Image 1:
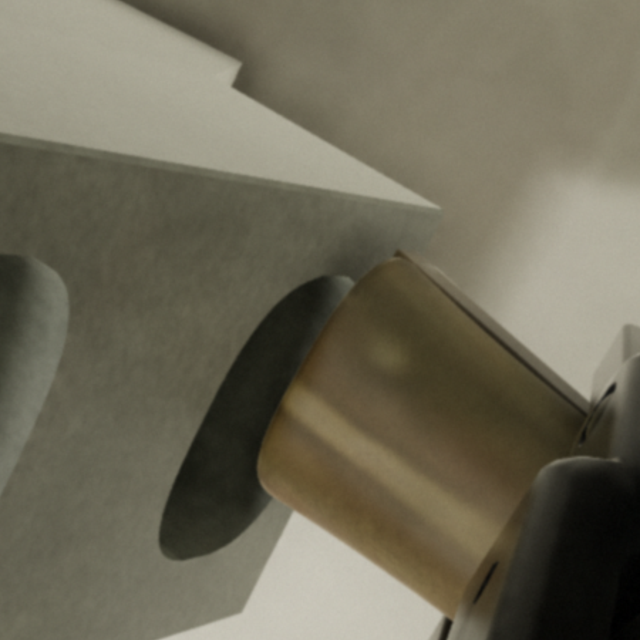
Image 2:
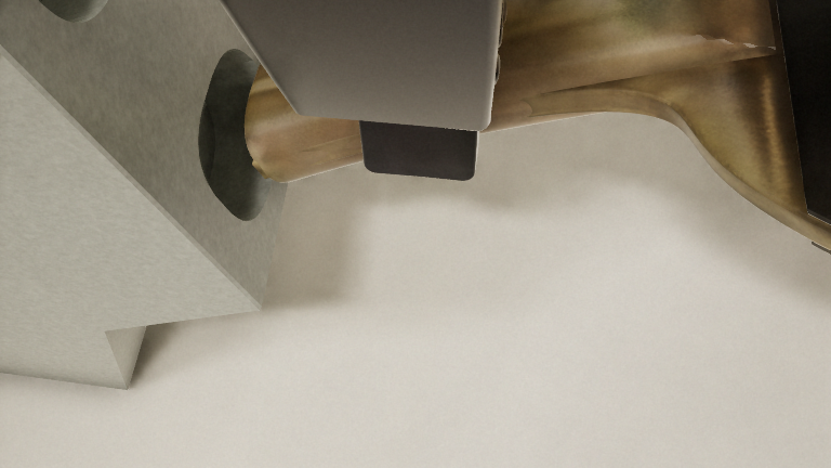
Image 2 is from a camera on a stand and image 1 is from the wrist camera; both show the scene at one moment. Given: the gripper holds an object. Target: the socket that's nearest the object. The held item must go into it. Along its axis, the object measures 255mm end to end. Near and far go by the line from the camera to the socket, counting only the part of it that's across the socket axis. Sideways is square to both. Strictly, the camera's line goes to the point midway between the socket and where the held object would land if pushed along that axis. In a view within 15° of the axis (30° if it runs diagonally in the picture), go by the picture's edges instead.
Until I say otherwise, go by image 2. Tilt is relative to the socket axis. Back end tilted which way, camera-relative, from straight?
Toward the camera.
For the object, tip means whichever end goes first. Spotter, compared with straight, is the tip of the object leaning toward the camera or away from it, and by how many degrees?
Away from the camera, 4°
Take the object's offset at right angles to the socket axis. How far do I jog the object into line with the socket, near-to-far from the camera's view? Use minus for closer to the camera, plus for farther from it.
-9.6 mm
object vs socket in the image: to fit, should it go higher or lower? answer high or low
low
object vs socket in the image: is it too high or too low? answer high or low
high
